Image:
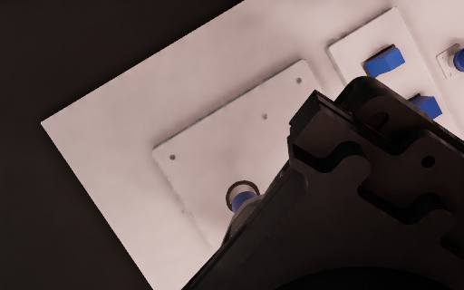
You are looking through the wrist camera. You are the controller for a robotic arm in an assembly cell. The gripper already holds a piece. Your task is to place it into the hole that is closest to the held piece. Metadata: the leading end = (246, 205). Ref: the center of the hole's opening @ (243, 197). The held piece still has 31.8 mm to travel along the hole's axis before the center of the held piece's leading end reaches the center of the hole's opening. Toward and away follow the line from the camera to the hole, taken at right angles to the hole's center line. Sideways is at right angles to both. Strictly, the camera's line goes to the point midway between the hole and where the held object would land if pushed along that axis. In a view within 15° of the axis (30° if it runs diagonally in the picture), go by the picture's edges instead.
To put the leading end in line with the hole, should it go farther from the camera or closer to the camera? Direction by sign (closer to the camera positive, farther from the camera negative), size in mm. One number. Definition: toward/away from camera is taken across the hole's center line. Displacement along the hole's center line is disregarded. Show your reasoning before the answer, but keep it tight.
Leading end at (246, 205), hole at (243, 197)
Gap along the axis ≈ 31.8 mm
Pushed straight in, it lands at (239, 191)
Its miss has a component of 7.0 px closer to the camera
Scale that way ≈ 1.56 px/mm
Offset = 7.0 / 1.56 = 4.5 mm
So: -4.5

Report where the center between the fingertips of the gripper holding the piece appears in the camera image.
(256, 216)

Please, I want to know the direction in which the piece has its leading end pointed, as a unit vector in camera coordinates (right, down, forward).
[-0.12, -0.18, 0.98]

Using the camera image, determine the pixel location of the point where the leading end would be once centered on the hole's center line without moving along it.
(250, 212)

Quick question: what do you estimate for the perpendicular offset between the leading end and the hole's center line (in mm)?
4.5
